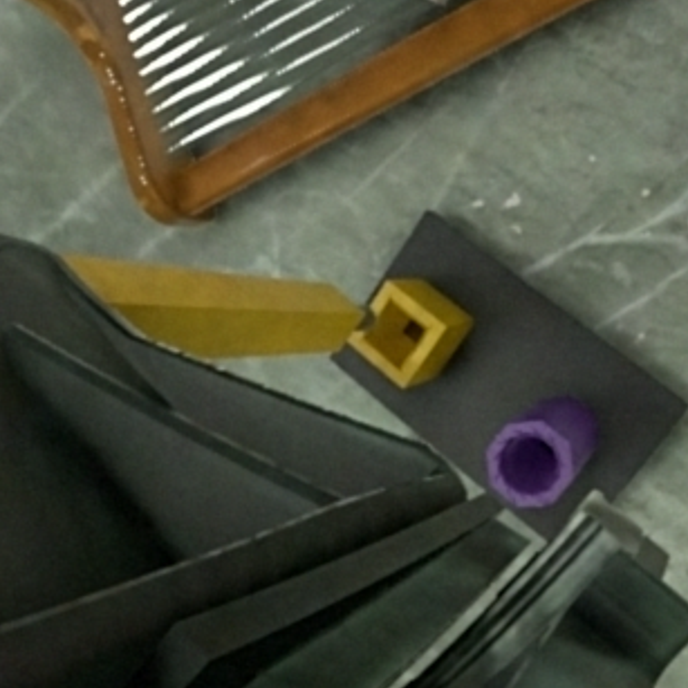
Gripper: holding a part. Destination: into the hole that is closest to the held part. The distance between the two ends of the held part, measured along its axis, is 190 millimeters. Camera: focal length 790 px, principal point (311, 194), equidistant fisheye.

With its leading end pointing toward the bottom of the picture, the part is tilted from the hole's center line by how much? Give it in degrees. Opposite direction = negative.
3.5
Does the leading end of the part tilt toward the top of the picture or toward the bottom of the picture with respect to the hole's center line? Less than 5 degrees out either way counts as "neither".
neither
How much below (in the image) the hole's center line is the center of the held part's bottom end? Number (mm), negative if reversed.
-7
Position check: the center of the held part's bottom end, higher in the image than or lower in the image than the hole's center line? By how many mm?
higher, 7 mm
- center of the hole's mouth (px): (395, 334)
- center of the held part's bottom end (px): (368, 318)
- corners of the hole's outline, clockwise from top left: (390, 298), (428, 329), (400, 369), (363, 338)
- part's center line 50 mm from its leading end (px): (283, 316)
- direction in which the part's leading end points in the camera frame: [0.49, 0.14, 0.86]
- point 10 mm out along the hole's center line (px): (383, 336)
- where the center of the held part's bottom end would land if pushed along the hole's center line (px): (396, 314)
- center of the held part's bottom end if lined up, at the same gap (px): (367, 339)
